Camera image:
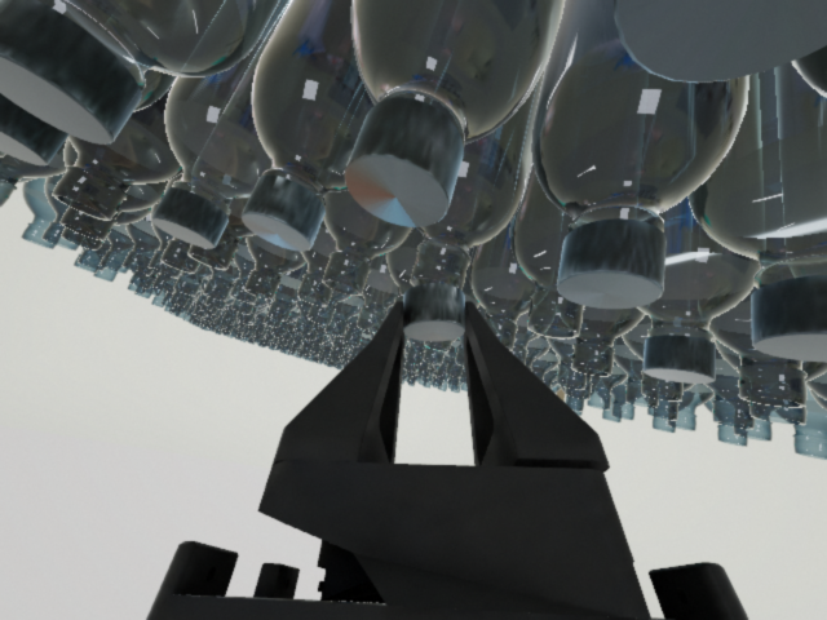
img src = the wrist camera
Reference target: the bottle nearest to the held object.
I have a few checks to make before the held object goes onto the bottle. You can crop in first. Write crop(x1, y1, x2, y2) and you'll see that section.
crop(380, 250, 510, 380)
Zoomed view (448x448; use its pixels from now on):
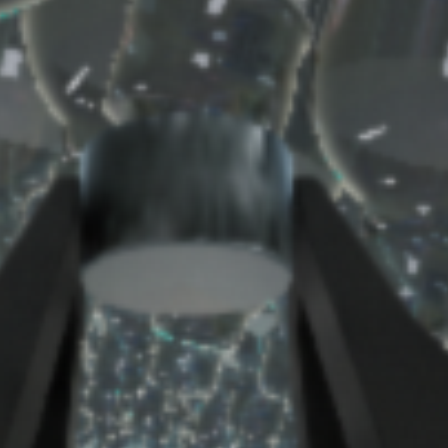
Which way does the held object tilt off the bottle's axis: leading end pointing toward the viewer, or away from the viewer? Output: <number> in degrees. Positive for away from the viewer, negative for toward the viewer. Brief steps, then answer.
If it were straight, the held object would be seen about 71° from end-on
It's seen about 64° from end-on
Its rear end leans 71 - 64 = 7° toward the viewer, so its leading end points away from the viewer
=> 7
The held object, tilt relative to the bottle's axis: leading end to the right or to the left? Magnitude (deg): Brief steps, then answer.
Leading end at (185, 162)
10 mm back along its center line: (185, 232)
If it were straight, that would be at (166, 232)
The difference has a component of 18.3 px to the right
At about 7.65 px/mm, that's 18.3 / 7.65 = 2.4 mm
Its rear end leans asin(2.4 / 10) = 14° that way, so its leading end points to the left
=> 14 degrees left
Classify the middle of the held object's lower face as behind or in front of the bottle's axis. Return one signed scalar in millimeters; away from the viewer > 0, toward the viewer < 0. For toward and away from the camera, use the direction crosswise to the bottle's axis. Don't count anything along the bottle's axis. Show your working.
Leading end at (185, 162), bottle at (189, 130)
Gap along the axis ≈ 4.6 mm
Pushed straight on, it lands at (193, 131)
Its miss has a component of 0.1 px toward the viewer
Scale that way ≈ 2.61 px/mm
Offset = 0.1 / 2.61 = 0.0 mm
=> 0.0
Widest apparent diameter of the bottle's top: 180 px
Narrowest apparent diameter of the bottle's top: 64 px
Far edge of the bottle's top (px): (182, 158)
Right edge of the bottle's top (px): (278, 153)
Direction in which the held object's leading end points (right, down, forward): [0.02, -0.92, 0.40]
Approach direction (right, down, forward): [0.26, -0.93, 0.27]
